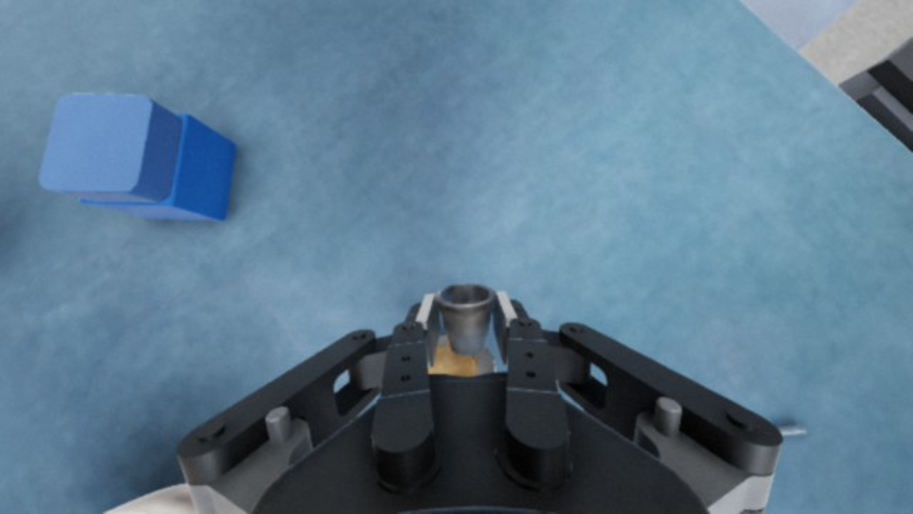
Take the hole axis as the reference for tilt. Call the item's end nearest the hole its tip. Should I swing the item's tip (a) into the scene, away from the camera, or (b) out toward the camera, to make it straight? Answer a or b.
a

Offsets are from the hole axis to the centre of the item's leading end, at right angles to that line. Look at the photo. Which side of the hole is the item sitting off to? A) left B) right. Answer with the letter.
B

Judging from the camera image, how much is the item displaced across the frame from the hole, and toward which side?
11.5 mm toward the right

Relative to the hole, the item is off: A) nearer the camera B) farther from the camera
B

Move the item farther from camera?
No
